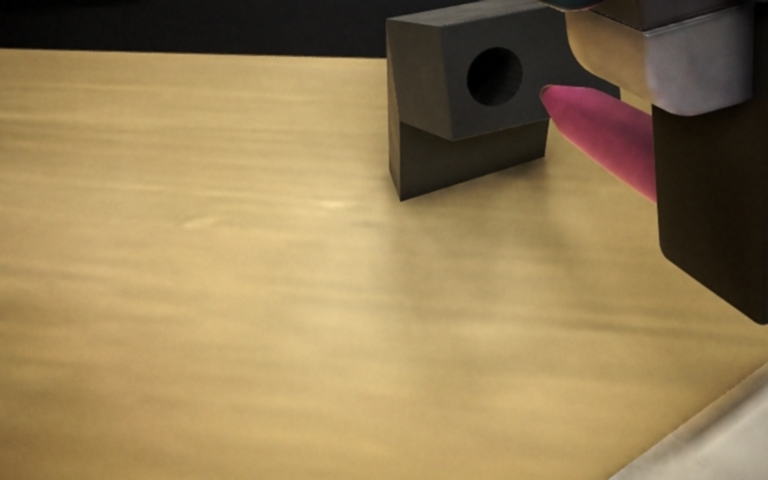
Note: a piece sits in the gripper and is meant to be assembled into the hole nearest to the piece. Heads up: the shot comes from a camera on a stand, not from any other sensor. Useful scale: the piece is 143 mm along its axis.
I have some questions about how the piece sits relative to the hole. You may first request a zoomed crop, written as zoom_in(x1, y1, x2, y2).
zoom_in(420, 0, 710, 290)
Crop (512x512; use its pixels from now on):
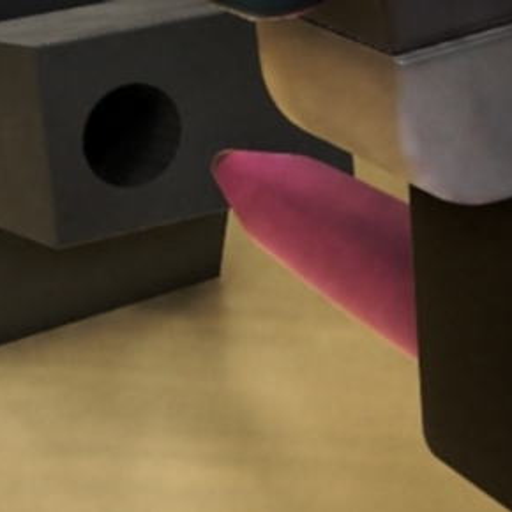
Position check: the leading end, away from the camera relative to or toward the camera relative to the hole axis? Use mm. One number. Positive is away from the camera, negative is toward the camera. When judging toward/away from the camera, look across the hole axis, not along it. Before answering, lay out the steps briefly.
Leading end at (222, 162), hole at (132, 135)
Gap along the axis ≈ 20.2 mm
Pushed straight in, it lands at (129, 140)
Its miss has a component of 1.6 px toward the camera
Scale that way ≈ 7.95 px/mm
Offset = 1.6 / 7.95 = 0.2 mm
=> -0.2
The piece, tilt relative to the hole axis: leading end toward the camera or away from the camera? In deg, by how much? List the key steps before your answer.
Leading end at (222, 162)
20 mm back along its center line: (323, 224)
If it were straight, that would be at (335, 189)
The difference has a component of 0.8 px toward the camera
At about 9.21 px/mm, that's 0.8 / 9.21 = 0.1 mm
Its tail end leans asin(0.1 / 20) = 0° that way
=> 0°
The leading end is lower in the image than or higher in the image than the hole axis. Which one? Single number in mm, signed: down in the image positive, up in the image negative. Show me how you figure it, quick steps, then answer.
Leading end at (222, 162), hole at (132, 135)
Gap along the axis ≈ 20.2 mm
Pushed straight in, it lands at (129, 140)
Its miss has a component of 5.1 px down in the image
Scale that way ≈ 9.17 px/mm
Offset = 5.1 / 9.17 = 0.6 mm
=> 0.6
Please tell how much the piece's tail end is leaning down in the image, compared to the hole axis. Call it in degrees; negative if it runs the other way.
10
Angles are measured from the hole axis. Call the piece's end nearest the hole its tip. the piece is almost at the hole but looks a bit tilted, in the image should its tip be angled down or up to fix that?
its tip should be angled down.
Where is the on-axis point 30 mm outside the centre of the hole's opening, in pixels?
(278, 169)
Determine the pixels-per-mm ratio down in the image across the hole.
9.2
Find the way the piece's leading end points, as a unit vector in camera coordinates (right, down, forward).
[-0.32, -0.41, 0.86]
